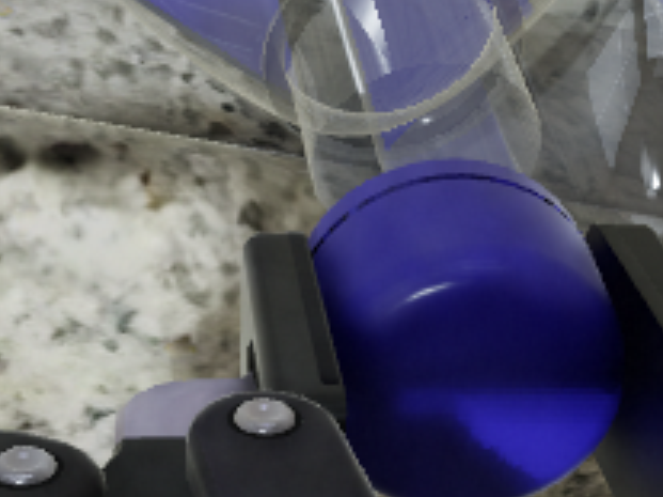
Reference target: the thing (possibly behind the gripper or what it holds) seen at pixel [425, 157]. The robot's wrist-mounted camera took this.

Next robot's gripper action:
Swing the grasped cap's tail end 11.6° further from the camera, pivoting on its leading end. Move the grasped cap 2.7 mm to the right and 3.0 mm nearer to the camera. Then slide it straight on.
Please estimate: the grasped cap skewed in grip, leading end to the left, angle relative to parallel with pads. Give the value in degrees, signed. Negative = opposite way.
0.5
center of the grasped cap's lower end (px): (438, 287)
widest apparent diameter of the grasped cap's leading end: 297 px
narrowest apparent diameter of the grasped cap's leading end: 244 px
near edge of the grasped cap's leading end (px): (400, 165)
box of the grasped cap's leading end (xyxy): [292, 158, 586, 406]
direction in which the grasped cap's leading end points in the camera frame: [-0.01, -0.50, 0.87]
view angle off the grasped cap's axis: 34.1°
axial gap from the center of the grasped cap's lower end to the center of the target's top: 17.0 mm
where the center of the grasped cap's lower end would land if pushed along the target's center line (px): (407, 183)
